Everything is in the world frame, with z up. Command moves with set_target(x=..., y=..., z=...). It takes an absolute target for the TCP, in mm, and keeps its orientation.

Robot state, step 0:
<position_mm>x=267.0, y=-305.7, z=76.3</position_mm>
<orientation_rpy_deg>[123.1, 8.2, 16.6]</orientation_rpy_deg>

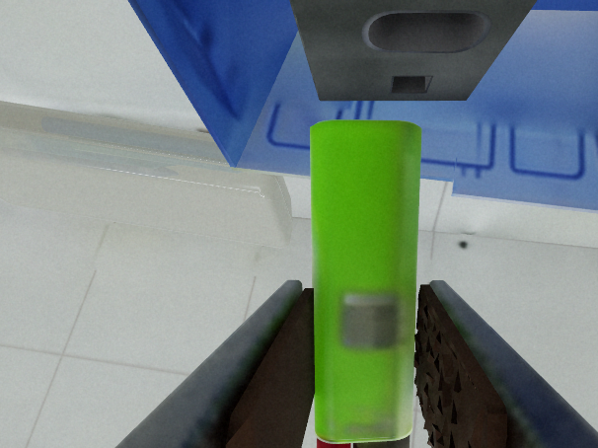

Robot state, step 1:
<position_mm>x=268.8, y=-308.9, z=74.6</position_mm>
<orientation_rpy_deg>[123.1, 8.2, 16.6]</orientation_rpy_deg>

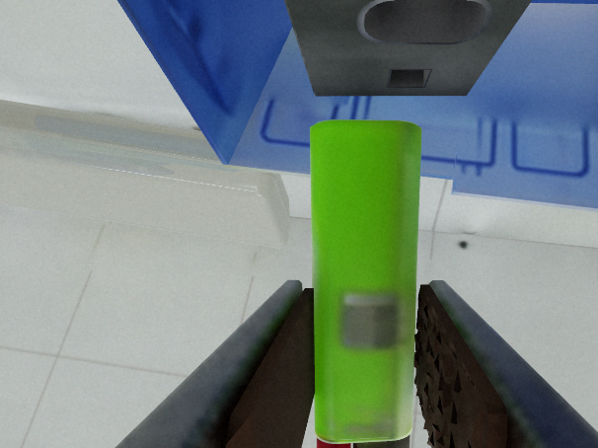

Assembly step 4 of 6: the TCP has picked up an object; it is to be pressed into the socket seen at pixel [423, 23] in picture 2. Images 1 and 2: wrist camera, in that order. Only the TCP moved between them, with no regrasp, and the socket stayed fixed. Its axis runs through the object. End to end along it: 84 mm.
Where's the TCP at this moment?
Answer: x=268.8, y=-308.9, z=74.6
